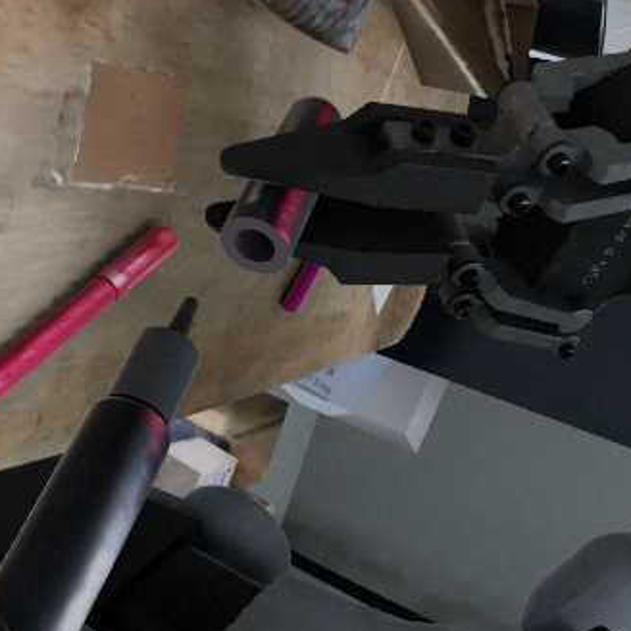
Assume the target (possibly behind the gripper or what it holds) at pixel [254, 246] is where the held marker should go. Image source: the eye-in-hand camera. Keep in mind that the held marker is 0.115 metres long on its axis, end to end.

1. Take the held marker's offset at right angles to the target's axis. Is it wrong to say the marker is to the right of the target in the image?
Yes

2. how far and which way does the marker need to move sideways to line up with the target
6 mm right

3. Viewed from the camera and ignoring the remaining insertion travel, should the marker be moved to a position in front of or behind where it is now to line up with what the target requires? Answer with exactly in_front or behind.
behind

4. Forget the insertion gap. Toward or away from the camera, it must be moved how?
Away from the camera

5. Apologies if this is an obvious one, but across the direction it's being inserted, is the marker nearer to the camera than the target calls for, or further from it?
nearer

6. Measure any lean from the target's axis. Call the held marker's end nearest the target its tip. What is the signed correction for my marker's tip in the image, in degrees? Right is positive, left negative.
3°

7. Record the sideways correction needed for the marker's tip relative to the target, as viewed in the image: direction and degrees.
Right, 3°

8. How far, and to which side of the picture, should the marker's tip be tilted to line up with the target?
3° to the right

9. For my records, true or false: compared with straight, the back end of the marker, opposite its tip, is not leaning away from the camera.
True

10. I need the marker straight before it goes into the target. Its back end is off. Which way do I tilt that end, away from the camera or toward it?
Away from the camera.
